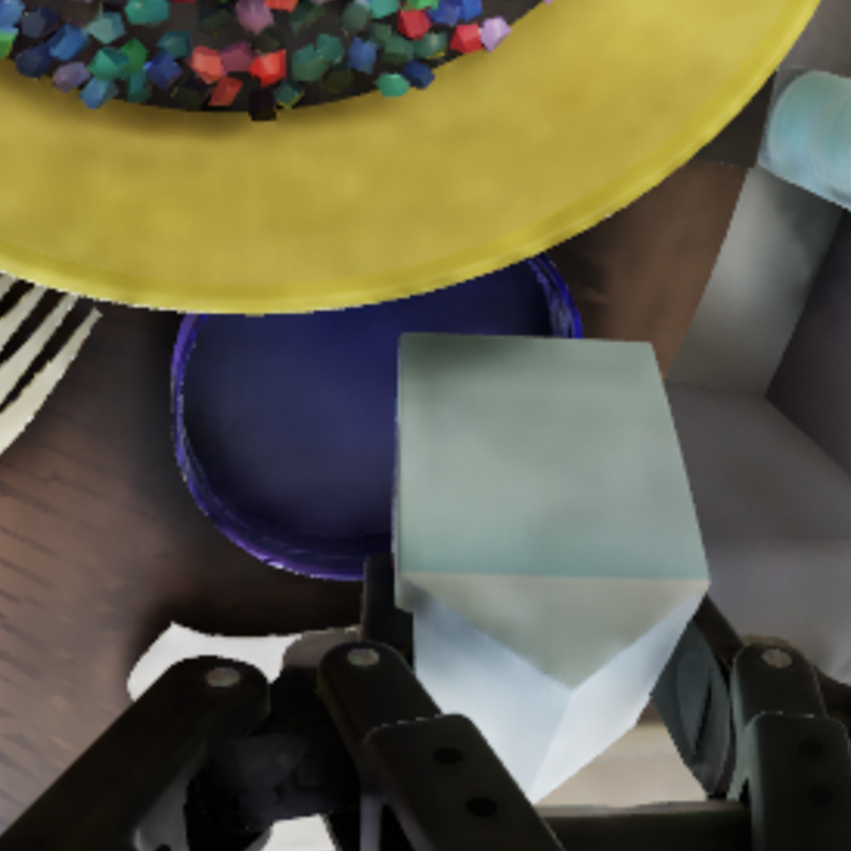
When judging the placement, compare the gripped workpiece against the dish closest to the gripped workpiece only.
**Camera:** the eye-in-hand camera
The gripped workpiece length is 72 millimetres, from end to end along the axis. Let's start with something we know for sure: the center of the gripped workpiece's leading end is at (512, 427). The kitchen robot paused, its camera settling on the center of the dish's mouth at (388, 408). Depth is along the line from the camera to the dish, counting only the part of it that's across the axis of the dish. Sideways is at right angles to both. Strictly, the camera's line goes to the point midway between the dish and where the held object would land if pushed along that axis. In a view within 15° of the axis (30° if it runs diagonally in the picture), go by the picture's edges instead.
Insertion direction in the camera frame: [-0.19, -0.56, 0.80]
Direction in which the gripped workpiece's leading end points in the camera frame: [0.07, -0.78, 0.62]
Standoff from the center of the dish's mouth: 1.4 cm
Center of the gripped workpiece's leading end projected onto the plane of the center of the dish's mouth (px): (489, 395)
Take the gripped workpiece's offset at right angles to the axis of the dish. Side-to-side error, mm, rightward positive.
20 mm
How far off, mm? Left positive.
-20 mm
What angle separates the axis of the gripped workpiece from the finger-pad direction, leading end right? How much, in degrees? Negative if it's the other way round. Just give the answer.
+2
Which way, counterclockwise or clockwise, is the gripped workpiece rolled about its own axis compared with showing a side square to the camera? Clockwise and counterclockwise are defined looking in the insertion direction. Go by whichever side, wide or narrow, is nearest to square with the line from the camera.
Clockwise
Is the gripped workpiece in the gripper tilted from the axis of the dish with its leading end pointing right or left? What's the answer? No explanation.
Right
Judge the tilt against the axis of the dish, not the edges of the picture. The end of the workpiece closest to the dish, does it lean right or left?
It leans right.
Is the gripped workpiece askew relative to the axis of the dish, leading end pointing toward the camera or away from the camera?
Toward
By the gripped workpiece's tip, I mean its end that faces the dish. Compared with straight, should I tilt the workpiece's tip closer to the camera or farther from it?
Farther from the camera.
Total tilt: 22°
